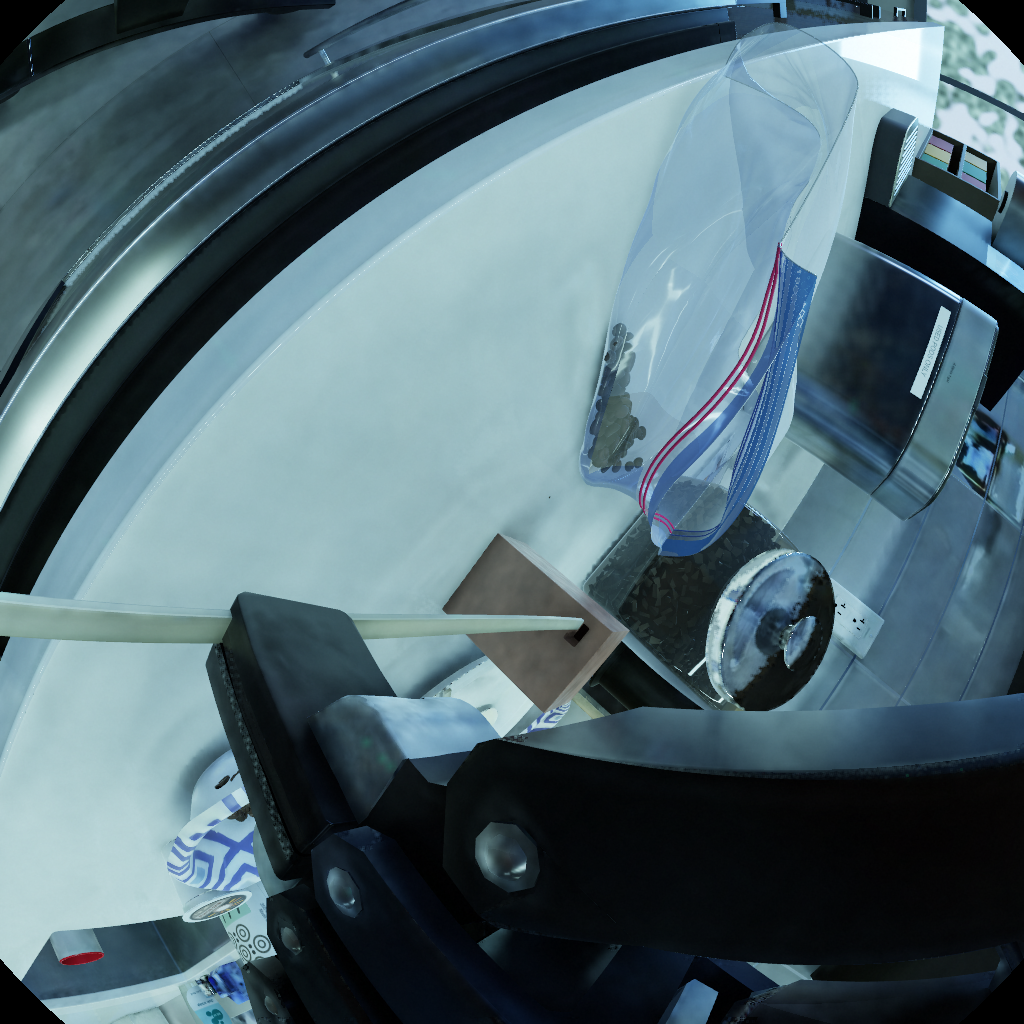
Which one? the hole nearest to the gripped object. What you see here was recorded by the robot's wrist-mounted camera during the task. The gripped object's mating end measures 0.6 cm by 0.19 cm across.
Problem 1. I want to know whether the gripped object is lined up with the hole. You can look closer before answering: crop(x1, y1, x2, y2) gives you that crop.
crop(540, 570, 640, 670)
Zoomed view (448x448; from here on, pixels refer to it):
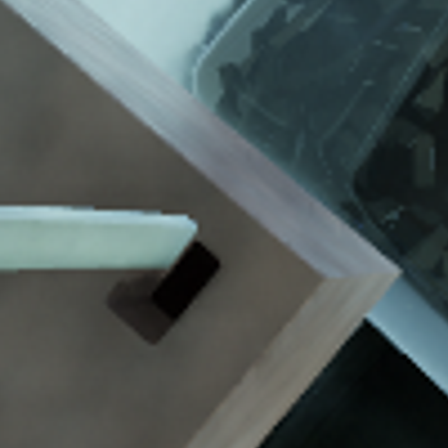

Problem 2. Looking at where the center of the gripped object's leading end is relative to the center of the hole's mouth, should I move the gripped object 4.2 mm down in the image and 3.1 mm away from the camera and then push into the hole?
Not yet. Turn the gripped object 2 deg clockwise, as seen from its rear end. Then make that move, and guide it straight in.
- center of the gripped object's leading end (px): (177, 241)
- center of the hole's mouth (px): (162, 282)
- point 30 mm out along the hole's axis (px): (56, 288)
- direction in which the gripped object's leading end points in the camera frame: [0.44, 0.19, 0.88]
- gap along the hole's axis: 4.1 mm
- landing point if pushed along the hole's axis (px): (189, 241)
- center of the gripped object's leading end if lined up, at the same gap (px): (149, 283)
